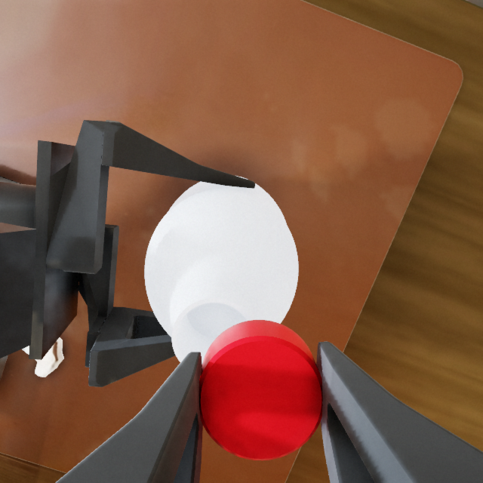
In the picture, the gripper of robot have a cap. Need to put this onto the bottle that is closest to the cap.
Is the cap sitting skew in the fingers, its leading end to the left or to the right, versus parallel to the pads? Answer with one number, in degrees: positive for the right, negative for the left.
0
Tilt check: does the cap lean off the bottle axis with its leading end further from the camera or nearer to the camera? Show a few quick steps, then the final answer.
If it were straight, the cap would be seen about 26° from end-on
It's seen about 21° from end-on
Its tail end leans 26 - 21 = 5° nearer to the camera, so its leading end points further from the camera
So: further
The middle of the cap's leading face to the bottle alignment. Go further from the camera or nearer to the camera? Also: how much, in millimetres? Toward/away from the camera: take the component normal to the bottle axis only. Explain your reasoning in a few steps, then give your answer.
Leading end at (258, 375), bottle at (214, 339)
Gap along the axis ≈ 10.1 mm
Pushed straight on, it lands at (256, 360)
Its miss has a component of 21.3 px further from the camera
Scale that way ≈ 3.25 px/mm
Offset = 21.3 / 3.25 = 6.6 mm
So: nearer, 6.6 mm
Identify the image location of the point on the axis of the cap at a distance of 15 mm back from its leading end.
(261, 399)
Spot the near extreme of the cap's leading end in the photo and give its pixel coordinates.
(258, 319)
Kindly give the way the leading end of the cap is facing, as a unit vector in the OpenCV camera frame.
[0.00, -0.07, 1.00]
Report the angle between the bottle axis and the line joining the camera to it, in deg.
22°
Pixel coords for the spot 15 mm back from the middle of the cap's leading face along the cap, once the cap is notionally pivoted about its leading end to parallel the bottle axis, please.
(261, 405)
